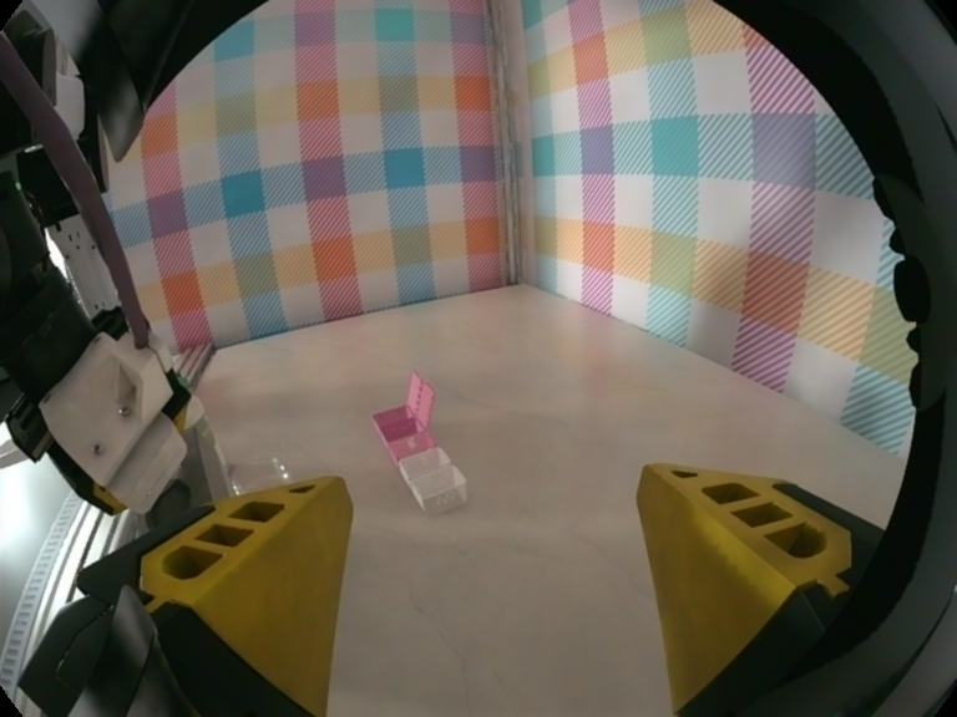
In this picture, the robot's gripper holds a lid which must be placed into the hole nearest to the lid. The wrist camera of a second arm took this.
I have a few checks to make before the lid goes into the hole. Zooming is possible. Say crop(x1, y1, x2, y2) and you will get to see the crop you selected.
crop(80, 390, 280, 590)
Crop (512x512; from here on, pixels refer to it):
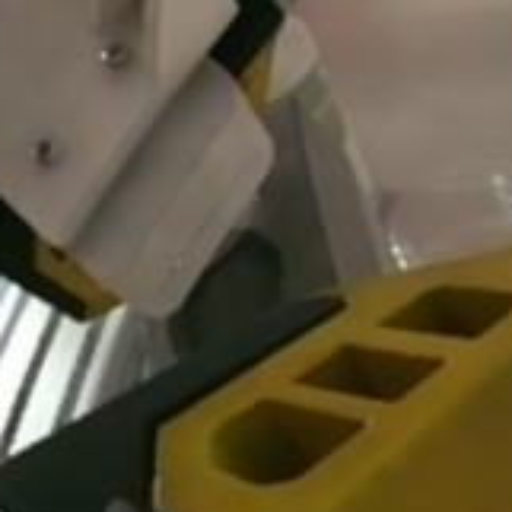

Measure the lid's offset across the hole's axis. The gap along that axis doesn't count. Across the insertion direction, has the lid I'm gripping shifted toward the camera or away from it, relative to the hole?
It has shifted away from the camera.

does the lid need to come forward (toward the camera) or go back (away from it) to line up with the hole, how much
forward, 24 mm

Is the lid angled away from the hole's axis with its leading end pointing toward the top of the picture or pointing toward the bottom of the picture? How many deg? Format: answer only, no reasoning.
2 degrees down

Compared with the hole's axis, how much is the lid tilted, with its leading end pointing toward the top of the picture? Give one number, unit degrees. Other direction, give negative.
-2

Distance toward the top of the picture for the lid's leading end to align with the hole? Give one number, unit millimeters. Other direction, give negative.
-16

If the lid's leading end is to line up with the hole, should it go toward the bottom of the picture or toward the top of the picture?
down
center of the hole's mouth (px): (222, 298)
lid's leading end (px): (206, 211)
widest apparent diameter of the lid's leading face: 134 px
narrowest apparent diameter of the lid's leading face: 80 px
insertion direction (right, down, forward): [0.11, 0.71, 0.70]
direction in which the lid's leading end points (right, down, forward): [0.09, 0.73, 0.68]
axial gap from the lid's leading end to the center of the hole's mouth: 3 mm
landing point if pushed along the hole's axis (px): (213, 217)
